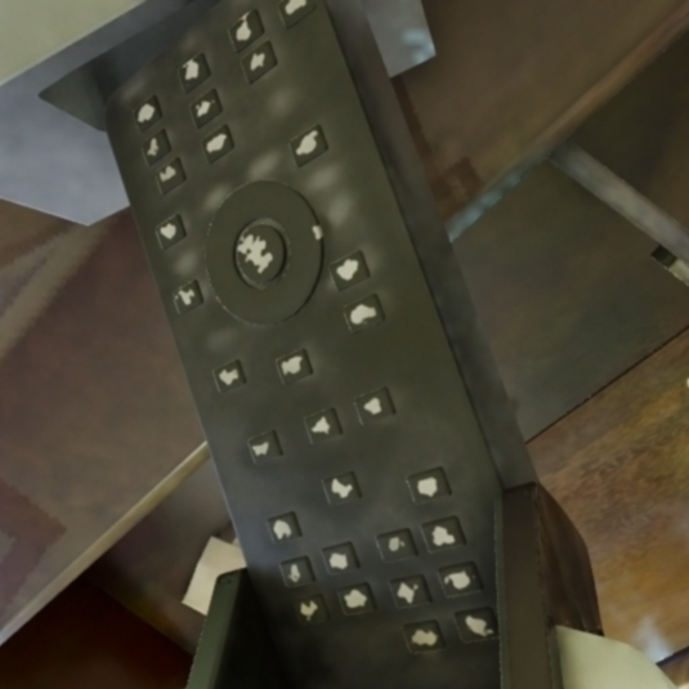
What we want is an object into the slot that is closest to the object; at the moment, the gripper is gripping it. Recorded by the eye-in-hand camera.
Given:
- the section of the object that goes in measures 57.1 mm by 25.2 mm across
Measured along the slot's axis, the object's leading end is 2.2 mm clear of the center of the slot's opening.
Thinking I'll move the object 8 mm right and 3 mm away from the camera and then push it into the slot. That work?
No. That move goes the wrong way. Roll the object 15 degrees clockwise, as seen from its back end. Shift the object 8 mm left and 3 mm away from the camera. Then guide it straight in.

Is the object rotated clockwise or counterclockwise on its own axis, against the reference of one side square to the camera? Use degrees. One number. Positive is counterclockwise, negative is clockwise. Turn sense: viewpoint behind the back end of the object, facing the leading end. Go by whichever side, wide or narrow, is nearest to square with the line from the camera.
30

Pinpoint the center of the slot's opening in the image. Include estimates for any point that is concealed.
[188, 56]

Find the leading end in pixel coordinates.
[223, 46]

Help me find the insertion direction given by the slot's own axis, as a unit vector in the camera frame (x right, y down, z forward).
[-0.33, -0.94, 0.08]

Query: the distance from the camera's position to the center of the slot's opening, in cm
16.1 cm

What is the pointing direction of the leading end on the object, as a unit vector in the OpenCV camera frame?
[-0.33, -0.94, 0.10]

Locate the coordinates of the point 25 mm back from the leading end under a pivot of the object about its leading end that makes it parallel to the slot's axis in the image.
[261, 155]

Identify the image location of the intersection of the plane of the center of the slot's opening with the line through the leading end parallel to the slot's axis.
[220, 37]
